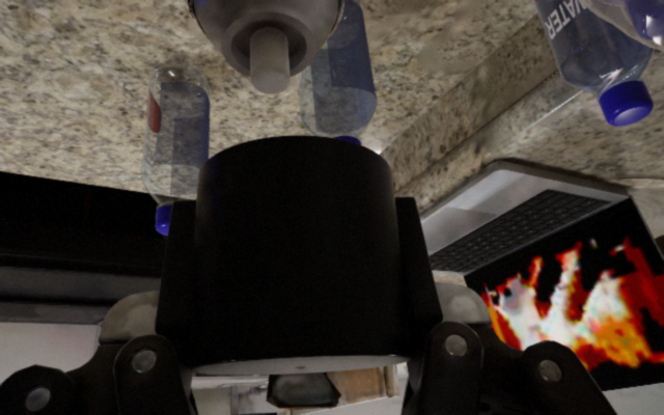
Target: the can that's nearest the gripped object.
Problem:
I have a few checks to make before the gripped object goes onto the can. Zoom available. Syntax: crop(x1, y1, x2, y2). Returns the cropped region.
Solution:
crop(130, 0, 490, 360)
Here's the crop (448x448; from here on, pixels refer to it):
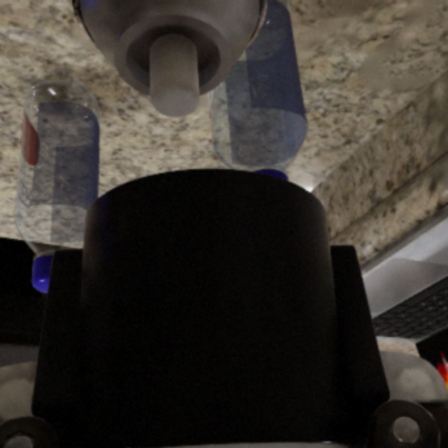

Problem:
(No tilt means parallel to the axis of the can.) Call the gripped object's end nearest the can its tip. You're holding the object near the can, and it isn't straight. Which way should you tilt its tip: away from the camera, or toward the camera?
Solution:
away

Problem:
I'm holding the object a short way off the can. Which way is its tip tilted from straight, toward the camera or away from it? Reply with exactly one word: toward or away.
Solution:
toward

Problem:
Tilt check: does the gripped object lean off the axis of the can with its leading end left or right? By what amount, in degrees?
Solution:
2° right

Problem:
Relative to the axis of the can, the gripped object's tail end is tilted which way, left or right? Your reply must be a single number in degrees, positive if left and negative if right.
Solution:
2

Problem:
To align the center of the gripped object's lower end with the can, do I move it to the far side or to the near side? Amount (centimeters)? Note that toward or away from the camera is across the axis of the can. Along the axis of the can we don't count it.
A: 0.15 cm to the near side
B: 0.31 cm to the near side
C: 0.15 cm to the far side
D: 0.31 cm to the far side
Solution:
D

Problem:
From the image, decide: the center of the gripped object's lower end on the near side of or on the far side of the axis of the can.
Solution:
Near side

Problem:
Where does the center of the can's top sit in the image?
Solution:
(175, 104)

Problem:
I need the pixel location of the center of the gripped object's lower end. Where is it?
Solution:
(207, 227)

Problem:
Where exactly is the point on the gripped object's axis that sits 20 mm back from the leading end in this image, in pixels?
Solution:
(210, 316)

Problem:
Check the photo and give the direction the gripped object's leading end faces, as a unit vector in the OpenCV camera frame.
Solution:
[-0.05, -0.93, 0.37]

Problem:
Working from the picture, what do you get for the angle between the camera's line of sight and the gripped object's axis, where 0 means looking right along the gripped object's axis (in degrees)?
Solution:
65

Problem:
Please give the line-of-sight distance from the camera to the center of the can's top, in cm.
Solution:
15.7 cm

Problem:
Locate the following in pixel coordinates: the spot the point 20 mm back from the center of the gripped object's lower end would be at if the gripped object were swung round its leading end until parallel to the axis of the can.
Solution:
(213, 314)

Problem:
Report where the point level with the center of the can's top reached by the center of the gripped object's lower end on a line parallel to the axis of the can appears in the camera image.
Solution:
(199, 95)
